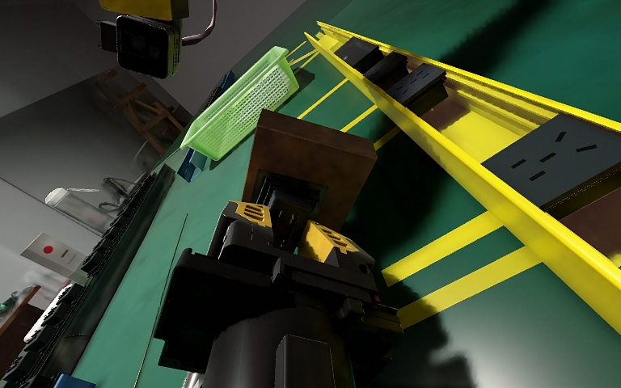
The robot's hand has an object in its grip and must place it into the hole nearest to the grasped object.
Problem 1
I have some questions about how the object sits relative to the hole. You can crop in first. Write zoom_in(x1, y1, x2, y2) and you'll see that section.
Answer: zoom_in(230, 140, 360, 270)
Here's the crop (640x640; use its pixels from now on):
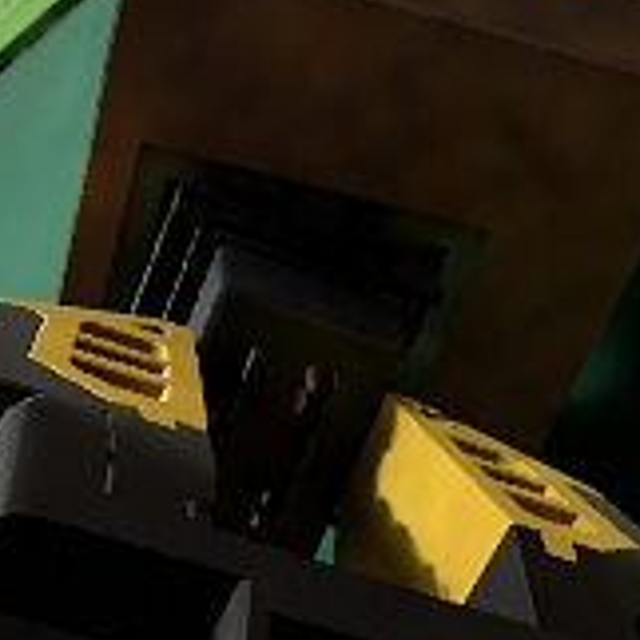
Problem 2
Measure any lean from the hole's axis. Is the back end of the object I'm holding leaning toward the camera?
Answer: Yes.
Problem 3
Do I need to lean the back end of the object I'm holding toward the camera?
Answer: No.
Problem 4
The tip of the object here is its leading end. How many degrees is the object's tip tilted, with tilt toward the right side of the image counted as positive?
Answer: -5°
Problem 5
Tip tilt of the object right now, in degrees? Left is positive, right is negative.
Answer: +5°
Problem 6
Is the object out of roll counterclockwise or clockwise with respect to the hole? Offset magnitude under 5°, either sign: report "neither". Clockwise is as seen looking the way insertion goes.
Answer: clockwise
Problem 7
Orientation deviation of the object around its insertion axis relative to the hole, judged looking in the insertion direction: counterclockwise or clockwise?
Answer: clockwise
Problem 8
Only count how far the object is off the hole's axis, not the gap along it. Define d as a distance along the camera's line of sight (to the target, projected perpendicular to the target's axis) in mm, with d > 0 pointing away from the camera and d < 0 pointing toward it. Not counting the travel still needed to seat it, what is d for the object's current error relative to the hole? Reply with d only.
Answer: -2
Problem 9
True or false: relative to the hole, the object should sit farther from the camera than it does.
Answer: True
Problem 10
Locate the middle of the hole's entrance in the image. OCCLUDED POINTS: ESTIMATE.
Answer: (273, 324)
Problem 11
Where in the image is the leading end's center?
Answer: (260, 354)
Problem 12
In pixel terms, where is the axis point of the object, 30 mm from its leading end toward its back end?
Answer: (268, 440)
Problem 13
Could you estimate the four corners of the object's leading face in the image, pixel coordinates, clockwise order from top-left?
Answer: (180, 181), (439, 273), (333, 511), (83, 434)
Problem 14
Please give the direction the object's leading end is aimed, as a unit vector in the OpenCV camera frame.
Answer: [-0.13, -0.34, 0.93]
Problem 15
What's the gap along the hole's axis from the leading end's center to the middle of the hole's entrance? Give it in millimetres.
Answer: 9 mm
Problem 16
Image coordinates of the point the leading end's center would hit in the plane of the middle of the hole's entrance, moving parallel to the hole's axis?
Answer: (265, 316)
